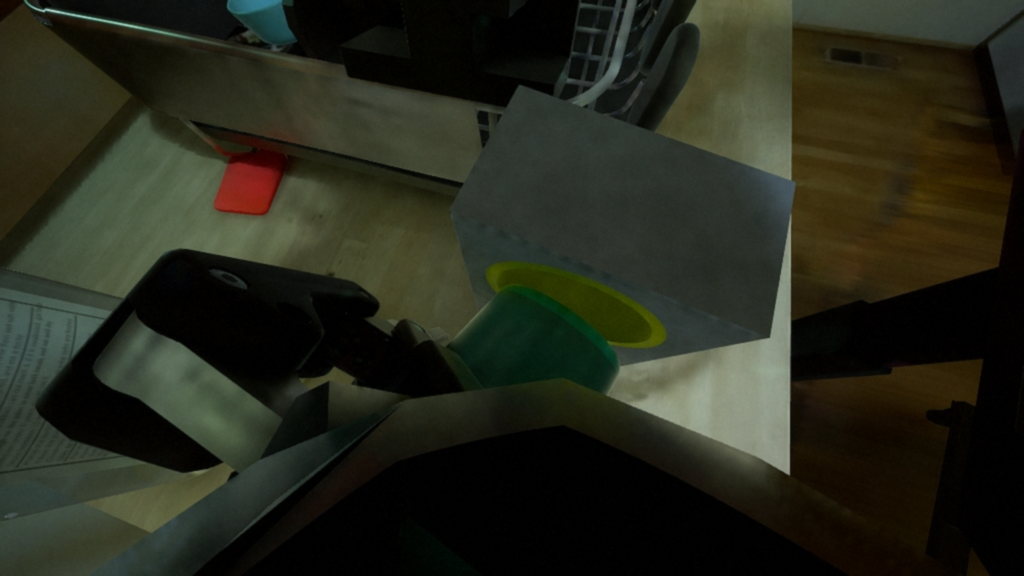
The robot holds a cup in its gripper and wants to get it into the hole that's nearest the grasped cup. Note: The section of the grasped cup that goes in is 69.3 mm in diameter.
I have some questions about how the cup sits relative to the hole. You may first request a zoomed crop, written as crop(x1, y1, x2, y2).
crop(410, 160, 730, 480)
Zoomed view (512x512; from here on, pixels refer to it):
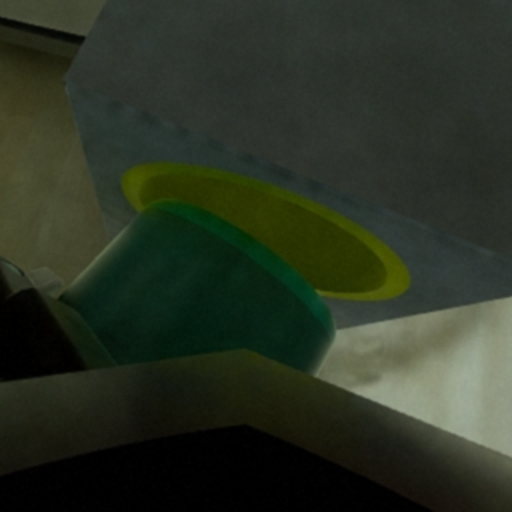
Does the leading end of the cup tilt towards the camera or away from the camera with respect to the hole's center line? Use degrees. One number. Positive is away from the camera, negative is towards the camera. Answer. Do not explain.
2
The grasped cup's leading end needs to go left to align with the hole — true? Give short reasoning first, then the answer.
Leading end at (238, 268), hole at (253, 239)
Gap along the axis ≈ 7.6 mm
Pushed straight in, it lands at (247, 245)
Its miss has a component of 4.0 px left
Scale that way ≈ 3.53 px/mm
Offset = 4.0 / 3.53 = 1.1 mm
Answer: No
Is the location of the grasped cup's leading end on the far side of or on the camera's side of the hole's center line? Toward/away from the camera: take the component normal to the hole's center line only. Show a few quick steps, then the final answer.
Leading end at (238, 268), hole at (253, 239)
Gap along the axis ≈ 7.6 mm
Pushed straight in, it lands at (247, 245)
Its miss has a component of 7.0 px away from the camera
Scale that way ≈ 1.0 px/mm
Offset = 7.0 / 1.0 = 7.0 mm
Answer: Far side
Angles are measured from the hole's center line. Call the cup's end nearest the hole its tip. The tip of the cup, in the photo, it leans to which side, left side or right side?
right
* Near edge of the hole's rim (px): (271, 194)
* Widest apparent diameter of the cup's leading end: 226 px
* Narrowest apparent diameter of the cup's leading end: 59 px
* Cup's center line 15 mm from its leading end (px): (208, 310)
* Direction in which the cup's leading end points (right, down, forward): [0.60, -0.75, 0.27]
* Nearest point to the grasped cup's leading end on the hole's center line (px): (244, 264)
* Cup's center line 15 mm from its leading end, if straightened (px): (219, 316)
